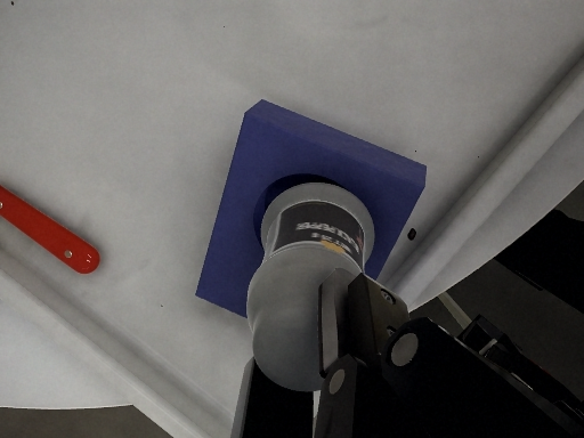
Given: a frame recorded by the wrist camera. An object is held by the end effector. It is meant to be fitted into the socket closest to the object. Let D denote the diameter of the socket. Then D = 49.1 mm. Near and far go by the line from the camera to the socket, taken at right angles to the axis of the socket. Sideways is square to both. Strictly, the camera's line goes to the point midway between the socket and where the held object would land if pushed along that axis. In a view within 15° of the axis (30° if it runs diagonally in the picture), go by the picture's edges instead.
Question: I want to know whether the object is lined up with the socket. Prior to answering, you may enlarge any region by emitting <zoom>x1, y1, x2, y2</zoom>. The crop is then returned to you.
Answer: <zoom>160, 90, 450, 380</zoom>
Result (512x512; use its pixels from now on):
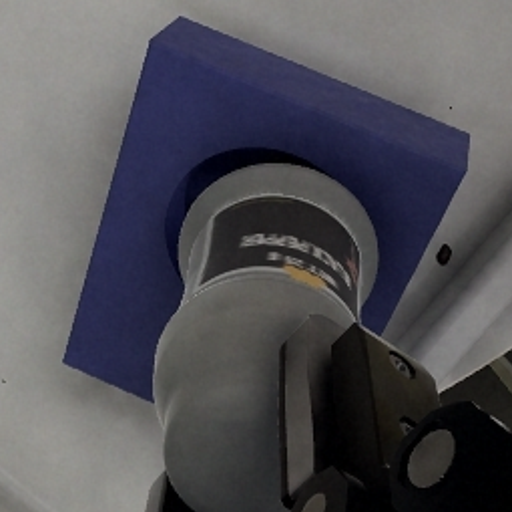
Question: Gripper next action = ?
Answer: Swing the object's back end 8.3 deg to the left and 4.6 deg further from the camera, pivoting on its leading end. Shift the object 3.8 mm to the left and 5.6 mm further from the camera. Then slide it straight in.
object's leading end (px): (277, 253)
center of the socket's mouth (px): (263, 244)
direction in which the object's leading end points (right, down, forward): [0.10, -0.45, 0.89]
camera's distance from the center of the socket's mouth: 20.6 cm
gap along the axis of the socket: 9.6 mm
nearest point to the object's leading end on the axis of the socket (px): (253, 264)
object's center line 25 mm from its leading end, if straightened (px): (250, 313)
